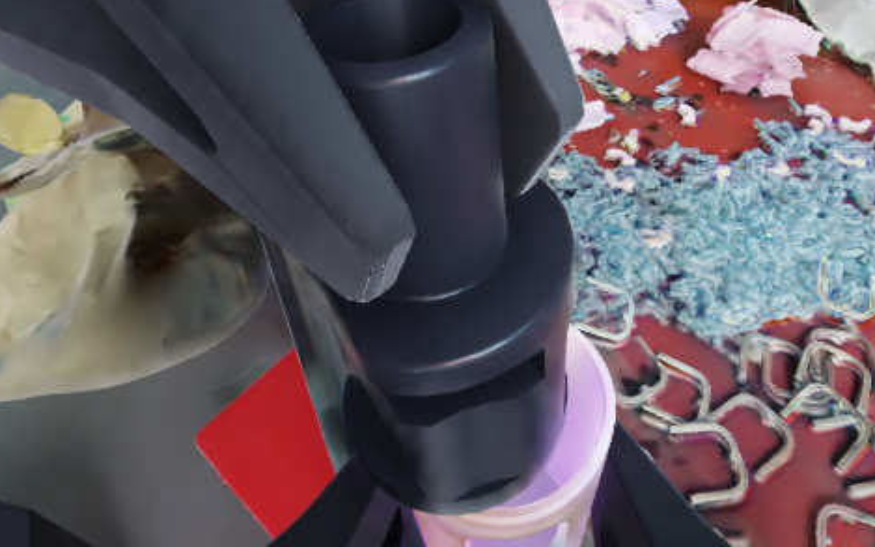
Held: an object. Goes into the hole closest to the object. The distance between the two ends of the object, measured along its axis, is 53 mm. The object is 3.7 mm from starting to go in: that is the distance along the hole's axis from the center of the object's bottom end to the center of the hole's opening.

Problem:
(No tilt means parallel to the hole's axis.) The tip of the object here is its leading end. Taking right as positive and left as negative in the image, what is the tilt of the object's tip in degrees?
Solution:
2°
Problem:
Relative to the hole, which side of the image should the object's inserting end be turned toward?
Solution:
Left
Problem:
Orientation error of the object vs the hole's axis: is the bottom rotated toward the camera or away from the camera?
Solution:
Toward
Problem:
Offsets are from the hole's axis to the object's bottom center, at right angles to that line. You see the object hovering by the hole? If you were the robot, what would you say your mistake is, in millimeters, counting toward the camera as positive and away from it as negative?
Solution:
+2 mm
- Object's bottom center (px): (459, 401)
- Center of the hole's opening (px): (499, 393)
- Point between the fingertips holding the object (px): (474, 212)
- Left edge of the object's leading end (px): (352, 413)
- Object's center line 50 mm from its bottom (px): (393, 58)
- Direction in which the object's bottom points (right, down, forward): [0.06, 0.75, 0.66]
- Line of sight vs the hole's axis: 26°
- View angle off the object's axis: 28°
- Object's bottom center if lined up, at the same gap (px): (499, 380)
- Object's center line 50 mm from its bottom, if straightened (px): (415, 72)
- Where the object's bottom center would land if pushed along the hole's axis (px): (460, 413)
